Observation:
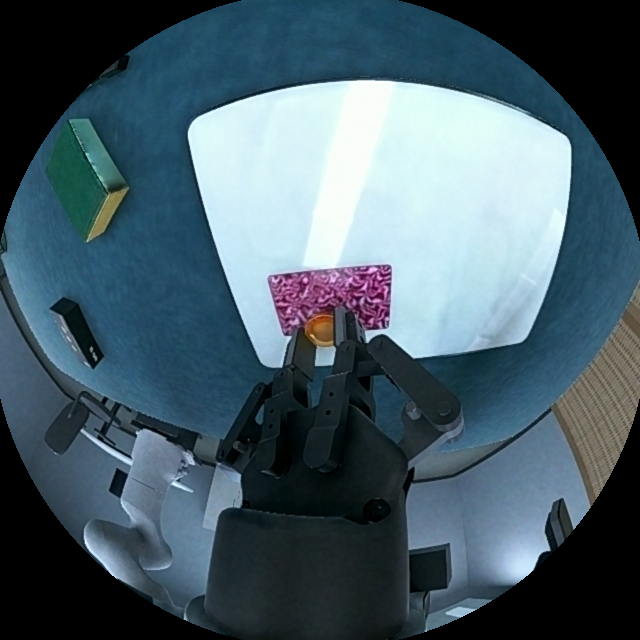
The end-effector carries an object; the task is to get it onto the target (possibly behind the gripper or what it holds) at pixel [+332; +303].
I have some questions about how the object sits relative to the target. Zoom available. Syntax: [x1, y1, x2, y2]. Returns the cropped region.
[200, 190, 470, 460]
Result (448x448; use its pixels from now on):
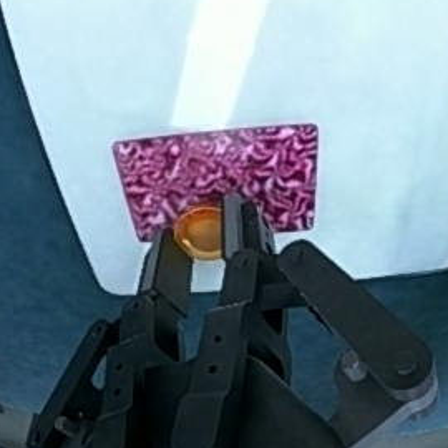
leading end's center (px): (208, 229)
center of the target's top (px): (219, 189)
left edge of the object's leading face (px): (175, 228)
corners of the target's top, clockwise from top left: (109, 142), (319, 123), (313, 230), (138, 243)
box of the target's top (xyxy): [109, 123, 319, 243]
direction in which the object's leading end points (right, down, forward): [0.05, -0.62, 0.78]
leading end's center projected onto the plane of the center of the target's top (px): (209, 214)
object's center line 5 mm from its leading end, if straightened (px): (208, 236)
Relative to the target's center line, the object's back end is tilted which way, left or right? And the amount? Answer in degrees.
0 degrees
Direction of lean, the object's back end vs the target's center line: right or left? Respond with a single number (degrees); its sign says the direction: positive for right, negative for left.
0
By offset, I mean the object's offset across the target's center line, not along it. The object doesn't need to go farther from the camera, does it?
No, it doesn't.
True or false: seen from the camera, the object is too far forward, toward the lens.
False
